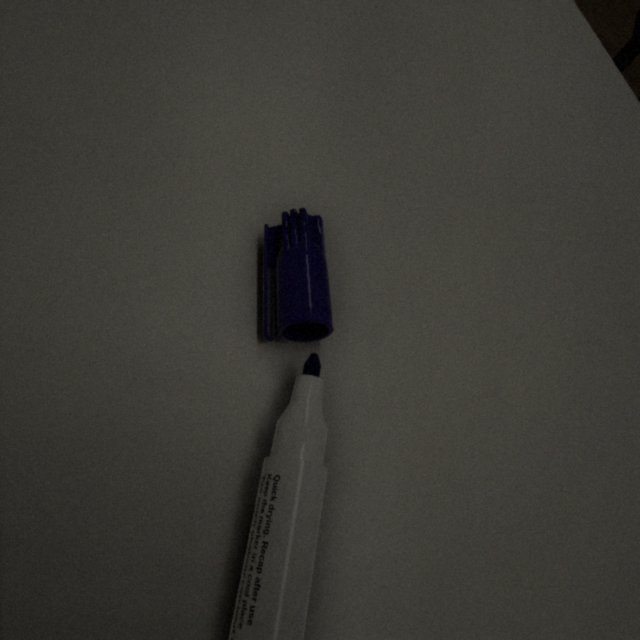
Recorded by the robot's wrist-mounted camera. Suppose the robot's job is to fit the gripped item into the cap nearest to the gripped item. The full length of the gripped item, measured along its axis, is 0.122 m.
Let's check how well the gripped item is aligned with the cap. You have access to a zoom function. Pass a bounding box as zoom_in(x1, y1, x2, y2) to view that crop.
zoom_in(200, 240, 420, 460)
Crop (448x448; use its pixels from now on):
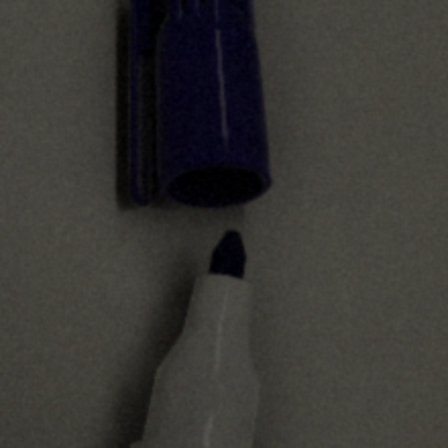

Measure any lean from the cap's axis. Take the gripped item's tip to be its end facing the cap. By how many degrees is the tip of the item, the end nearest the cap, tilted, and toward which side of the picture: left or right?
12.5° to the right

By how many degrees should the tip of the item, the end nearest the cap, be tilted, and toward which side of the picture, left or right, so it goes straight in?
12.5° to the left

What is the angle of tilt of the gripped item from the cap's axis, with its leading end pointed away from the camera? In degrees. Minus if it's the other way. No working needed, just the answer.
1.5

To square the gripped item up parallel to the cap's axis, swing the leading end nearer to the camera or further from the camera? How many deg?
Nearer, 1.5 deg

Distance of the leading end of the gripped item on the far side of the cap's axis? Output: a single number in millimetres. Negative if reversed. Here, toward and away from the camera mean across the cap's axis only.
-5

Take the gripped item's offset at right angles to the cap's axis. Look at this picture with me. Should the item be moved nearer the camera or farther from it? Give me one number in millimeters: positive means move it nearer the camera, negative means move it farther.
-5 mm
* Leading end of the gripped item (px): (233, 230)
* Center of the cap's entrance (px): (215, 187)
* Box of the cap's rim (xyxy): [167, 166, 263, 206]
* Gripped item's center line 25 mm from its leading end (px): (200, 425)
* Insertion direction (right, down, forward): [-0.07, -0.90, 0.43]
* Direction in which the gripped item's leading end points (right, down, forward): [0.15, -0.88, 0.45]
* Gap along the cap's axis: 9 mm
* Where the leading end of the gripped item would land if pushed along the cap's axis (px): (229, 169)
